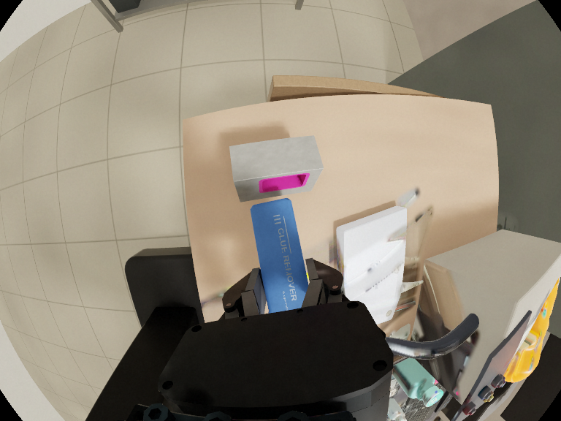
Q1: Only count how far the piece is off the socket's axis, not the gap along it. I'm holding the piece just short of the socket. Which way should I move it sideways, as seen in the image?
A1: Right.
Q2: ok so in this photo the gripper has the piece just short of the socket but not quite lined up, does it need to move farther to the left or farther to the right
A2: farther to the right
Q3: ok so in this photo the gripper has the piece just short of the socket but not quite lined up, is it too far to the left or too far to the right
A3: too far to the left
